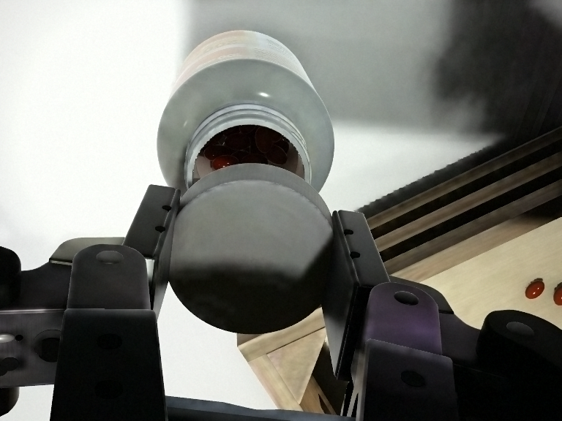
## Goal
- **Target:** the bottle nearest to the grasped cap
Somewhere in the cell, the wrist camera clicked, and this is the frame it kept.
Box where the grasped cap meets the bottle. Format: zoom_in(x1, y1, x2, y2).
zoom_in(100, 50, 390, 340)
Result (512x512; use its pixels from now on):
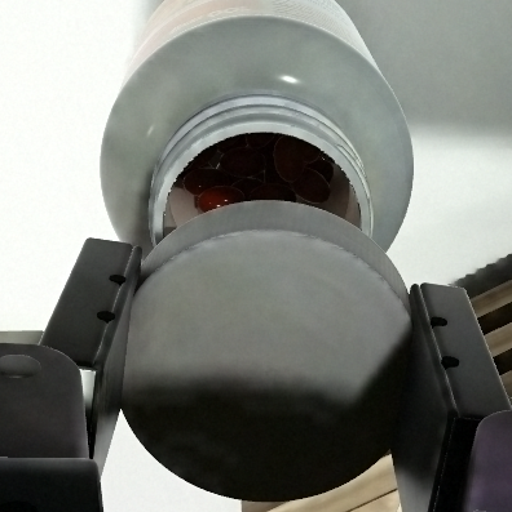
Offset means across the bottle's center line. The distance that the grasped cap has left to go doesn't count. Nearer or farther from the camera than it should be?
farther
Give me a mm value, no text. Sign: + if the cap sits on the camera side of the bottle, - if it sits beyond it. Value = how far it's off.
-5.4
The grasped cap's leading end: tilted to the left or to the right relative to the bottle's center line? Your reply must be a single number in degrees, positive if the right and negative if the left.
3
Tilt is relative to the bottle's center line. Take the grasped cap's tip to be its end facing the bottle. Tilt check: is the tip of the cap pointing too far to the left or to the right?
right
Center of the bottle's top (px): [262, 227]
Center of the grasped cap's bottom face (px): [269, 337]
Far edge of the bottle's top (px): [270, 326]
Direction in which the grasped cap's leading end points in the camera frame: [-0.02, -0.40, 0.92]
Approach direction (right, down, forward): [-0.08, -0.40, 0.91]
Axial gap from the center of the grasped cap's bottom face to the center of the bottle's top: 28.1 mm
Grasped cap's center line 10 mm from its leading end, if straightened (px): [271, 372]
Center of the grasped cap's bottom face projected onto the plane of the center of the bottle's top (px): [263, 259]
